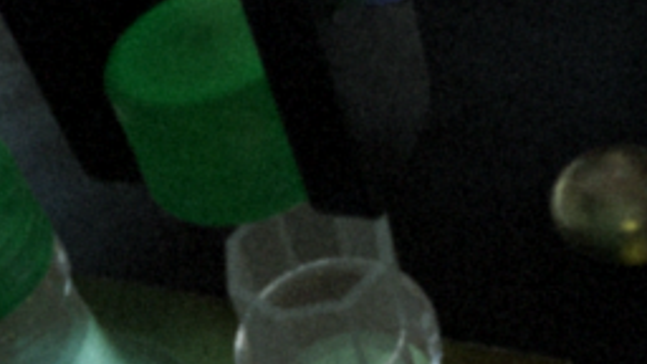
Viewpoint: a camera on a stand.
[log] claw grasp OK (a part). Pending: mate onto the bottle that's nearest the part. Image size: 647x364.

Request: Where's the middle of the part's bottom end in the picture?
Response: (253, 157)
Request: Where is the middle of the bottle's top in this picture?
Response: (306, 249)
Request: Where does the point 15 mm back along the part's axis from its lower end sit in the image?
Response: (215, 58)
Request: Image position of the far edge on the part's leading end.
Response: (235, 97)
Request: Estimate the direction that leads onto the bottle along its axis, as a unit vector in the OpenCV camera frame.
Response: [0.26, 0.71, 0.65]
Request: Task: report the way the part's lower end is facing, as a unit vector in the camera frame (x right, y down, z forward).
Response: [0.31, 0.73, 0.61]
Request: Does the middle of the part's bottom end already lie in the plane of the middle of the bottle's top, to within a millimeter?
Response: No
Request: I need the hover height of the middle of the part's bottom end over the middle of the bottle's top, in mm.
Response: 5.8 mm
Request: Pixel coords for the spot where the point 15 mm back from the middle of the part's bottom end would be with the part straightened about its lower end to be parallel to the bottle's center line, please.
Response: (221, 60)
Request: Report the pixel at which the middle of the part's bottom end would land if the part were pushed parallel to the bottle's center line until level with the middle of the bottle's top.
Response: (264, 190)
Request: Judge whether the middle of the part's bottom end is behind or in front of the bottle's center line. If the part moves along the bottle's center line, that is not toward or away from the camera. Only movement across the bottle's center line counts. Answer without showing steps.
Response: Behind
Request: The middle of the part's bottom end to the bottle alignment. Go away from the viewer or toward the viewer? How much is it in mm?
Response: Toward, 11.2 mm
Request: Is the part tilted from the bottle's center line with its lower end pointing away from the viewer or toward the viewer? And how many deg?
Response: Toward, 3.2 degrees
